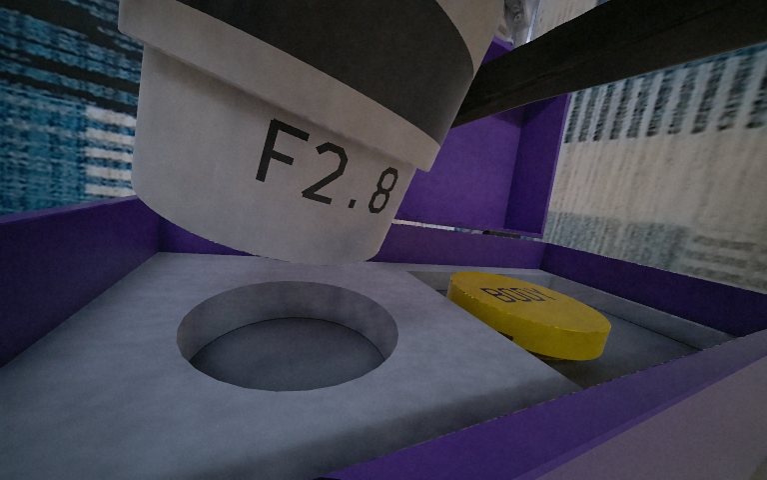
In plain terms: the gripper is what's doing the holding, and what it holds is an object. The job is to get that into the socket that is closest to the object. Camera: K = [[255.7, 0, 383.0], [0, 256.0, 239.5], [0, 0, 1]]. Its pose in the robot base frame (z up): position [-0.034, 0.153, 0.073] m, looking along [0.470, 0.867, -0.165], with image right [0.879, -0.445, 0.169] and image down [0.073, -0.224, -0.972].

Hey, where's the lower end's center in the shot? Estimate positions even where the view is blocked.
[281, 206]
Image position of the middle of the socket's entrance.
[302, 316]
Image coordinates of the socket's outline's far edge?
[302, 281]
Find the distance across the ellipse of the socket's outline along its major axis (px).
223 px
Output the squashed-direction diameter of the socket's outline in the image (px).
110 px
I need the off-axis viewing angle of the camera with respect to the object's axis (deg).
70.9 deg
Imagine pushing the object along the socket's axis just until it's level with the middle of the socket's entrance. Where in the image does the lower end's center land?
[267, 335]
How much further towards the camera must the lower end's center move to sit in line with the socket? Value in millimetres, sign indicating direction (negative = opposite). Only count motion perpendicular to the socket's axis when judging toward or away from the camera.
-10
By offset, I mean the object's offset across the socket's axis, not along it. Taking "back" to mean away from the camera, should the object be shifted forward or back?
back
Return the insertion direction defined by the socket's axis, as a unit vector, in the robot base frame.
[0.00, 0.00, -1.00]
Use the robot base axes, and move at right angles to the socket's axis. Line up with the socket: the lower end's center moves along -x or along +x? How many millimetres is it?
+x, 10 mm
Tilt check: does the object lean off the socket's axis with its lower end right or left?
left
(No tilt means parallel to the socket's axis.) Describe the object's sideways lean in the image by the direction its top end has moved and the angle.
Right, 10.4°
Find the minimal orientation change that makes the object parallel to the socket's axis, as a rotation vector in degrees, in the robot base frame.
[-15, -8, 0]
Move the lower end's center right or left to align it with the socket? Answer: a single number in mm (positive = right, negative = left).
8
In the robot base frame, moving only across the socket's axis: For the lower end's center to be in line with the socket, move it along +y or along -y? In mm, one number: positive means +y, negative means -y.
8
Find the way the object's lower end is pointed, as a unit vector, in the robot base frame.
[-0.14, 0.25, -0.96]
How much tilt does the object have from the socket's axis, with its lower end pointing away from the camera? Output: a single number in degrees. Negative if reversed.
13.2
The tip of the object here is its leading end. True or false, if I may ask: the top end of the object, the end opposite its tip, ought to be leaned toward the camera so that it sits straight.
False
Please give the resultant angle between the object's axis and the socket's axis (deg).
16.8 deg
